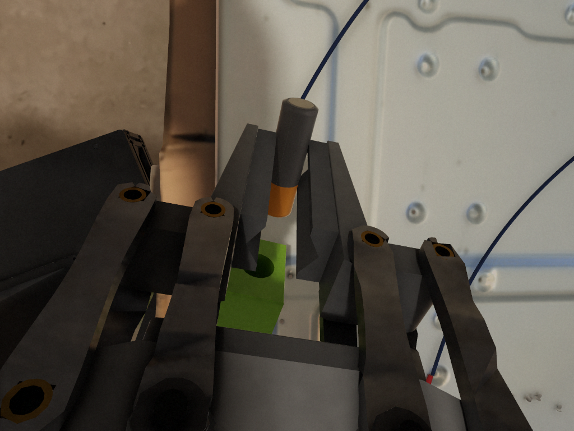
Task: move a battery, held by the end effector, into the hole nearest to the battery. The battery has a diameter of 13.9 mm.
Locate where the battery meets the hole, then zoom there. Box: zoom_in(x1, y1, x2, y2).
zoom_in(160, 120, 370, 330)
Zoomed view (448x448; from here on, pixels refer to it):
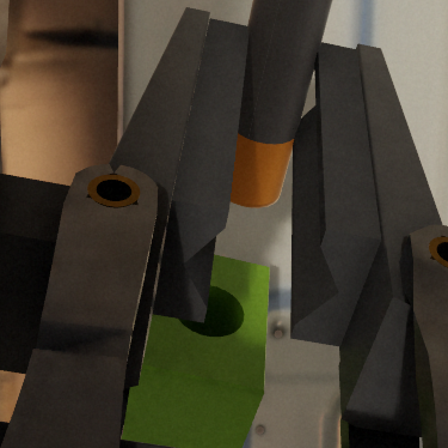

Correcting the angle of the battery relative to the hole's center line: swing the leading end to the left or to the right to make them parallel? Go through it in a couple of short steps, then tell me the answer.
Leading end at (246, 194)
30 mm back along its center line: (276, 67)
If it were straight, that would be at (285, 70)
The difference has a component of 9.3 px to the left
At about 5.27 px/mm, that's 9.3 / 5.27 = 1.8 mm
Its tail end leans asin(1.8 / 30) = 3° that way, so its leading end points to the right
=> left

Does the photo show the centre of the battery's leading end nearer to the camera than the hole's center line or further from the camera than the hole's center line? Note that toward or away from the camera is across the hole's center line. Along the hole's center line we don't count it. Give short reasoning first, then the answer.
Leading end at (246, 194), hole at (209, 309)
Gap along the axis ≈ 32.6 mm
Pushed straight in, it lands at (211, 303)
Its miss has a component of 6.4 px further from the camera
Scale that way ≈ 2.95 px/mm
Offset = 6.4 / 2.95 = 2.2 mm
=> further

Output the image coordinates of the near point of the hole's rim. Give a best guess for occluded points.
(201, 334)

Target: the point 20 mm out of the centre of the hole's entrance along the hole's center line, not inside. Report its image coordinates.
(229, 245)

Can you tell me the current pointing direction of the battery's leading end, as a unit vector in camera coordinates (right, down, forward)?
[-0.21, 0.79, 0.57]

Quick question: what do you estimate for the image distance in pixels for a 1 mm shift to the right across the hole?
4.3
